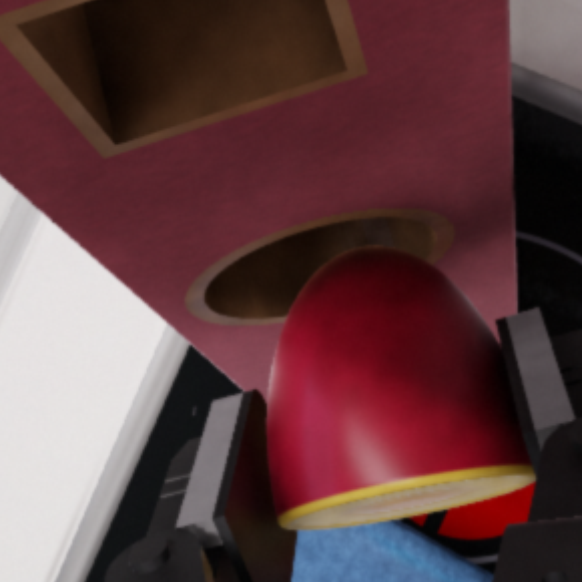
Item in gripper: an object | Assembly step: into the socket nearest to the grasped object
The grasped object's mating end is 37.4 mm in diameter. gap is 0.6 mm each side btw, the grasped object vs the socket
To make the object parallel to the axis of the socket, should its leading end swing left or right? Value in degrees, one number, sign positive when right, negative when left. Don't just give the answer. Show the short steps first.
Leading end at (361, 250)
30 mm back along its center line: (397, 438)
If it were straight, that would be at (416, 433)
The difference has a component of 18.9 px left
At about 6.75 px/mm, that's 18.9 / 6.75 = 2.8 mm
Its back end leans asin(2.8 / 30) = 5° that way, so its leading end points right
Final answer: -5
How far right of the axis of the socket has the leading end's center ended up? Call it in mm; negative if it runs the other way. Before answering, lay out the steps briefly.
Leading end at (361, 250), socket at (321, 271)
Gap along the axis ≈ 0.6 mm
Pushed straight in, it lands at (360, 247)
Its miss has a component of 43.8 px right
Scale that way ≈ 6.31 px/mm
Offset = 43.8 / 6.31 = 6.9 mm
Final answer: +6.9
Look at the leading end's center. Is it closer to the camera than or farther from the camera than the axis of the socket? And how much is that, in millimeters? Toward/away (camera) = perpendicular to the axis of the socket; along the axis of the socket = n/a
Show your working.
Leading end at (361, 250), socket at (321, 271)
Gap along the axis ≈ 0.6 mm
Pushed straight in, it lands at (360, 247)
Its miss has a component of 12.7 px closer to the camera
Scale that way ≈ 2.12 px/mm
Offset = 12.7 / 2.12 = 6.0 mm
Final answer: closer, 6.0 mm
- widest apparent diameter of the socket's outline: 241 px
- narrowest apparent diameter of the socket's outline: 80 px
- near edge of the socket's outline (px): (307, 230)
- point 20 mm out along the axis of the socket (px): (355, 388)
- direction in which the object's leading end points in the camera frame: [-0.18, -0.94, 0.29]
